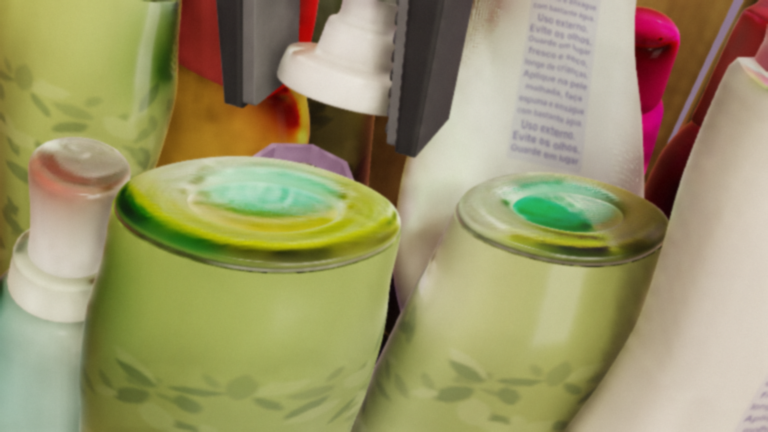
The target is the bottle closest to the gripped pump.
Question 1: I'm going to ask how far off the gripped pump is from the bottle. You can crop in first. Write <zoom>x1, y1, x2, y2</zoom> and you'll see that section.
<zoom>110, 0, 450, 340</zoom>
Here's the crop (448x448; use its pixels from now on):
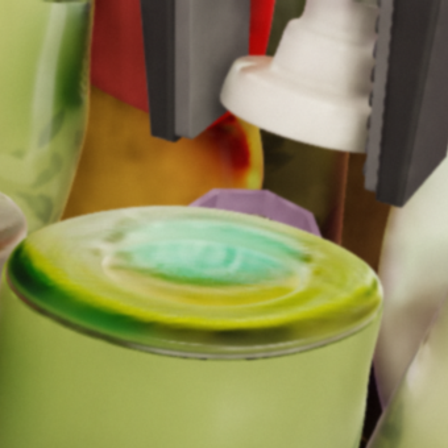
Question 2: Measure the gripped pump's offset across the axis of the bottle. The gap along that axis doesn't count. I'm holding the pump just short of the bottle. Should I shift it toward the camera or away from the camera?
I should shift it toward the camera.
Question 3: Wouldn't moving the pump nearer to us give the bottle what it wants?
Yes
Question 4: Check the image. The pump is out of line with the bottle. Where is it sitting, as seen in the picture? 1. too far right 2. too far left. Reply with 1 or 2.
1
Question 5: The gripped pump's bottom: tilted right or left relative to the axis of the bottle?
Left
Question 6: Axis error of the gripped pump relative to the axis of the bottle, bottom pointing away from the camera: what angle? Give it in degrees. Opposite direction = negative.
-17
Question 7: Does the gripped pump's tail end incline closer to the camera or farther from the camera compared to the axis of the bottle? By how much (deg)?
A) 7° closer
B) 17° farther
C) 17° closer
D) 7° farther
B
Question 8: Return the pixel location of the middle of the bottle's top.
(253, 228)
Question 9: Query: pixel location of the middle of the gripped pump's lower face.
(307, 124)
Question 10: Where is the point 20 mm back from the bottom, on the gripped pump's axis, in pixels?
(337, 9)
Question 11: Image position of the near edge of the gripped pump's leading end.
(305, 147)
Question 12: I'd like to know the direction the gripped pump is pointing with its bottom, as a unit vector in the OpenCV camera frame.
[-0.26, 0.91, 0.33]
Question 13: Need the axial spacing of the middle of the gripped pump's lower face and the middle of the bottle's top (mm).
23 mm
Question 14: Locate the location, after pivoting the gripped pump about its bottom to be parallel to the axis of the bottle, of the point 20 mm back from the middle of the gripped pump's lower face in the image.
(330, 19)
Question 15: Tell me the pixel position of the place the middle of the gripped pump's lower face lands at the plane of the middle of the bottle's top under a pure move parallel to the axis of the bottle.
(284, 231)
